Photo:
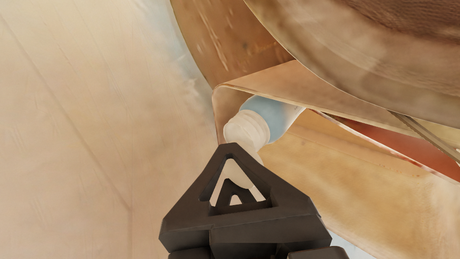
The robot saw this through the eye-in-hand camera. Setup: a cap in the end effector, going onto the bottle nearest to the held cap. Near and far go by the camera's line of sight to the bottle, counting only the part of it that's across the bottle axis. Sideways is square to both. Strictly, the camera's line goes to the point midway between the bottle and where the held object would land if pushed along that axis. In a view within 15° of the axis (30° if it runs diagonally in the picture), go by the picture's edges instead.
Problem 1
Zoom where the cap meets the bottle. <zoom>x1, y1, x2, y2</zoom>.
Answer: <zoom>170, 100, 300, 230</zoom>
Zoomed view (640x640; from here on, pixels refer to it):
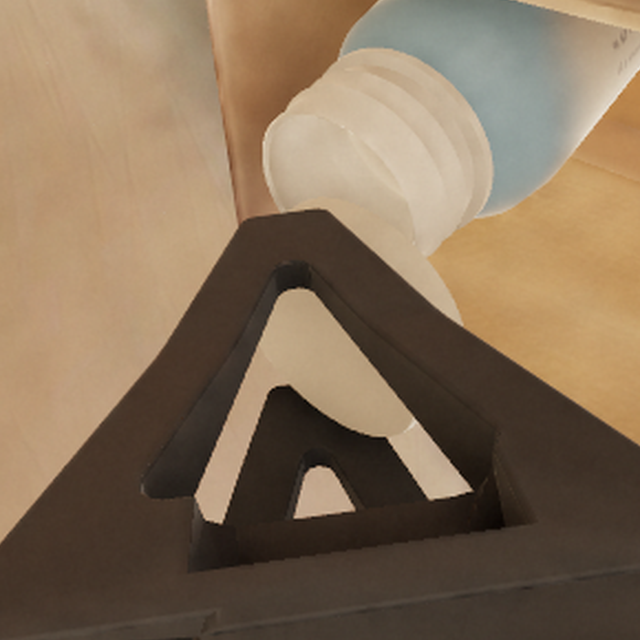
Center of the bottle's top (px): (334, 198)
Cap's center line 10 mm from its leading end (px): (332, 328)
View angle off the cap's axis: 58°
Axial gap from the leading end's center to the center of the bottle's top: 2.2 mm
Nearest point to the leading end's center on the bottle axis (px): (326, 205)
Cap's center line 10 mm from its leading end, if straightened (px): (333, 329)
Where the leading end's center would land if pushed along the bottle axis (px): (375, 287)

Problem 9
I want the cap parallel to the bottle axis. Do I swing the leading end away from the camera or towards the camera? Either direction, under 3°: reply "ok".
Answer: ok

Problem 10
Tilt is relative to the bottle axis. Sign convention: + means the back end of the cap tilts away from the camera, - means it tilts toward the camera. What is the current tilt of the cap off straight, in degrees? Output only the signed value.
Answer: +2
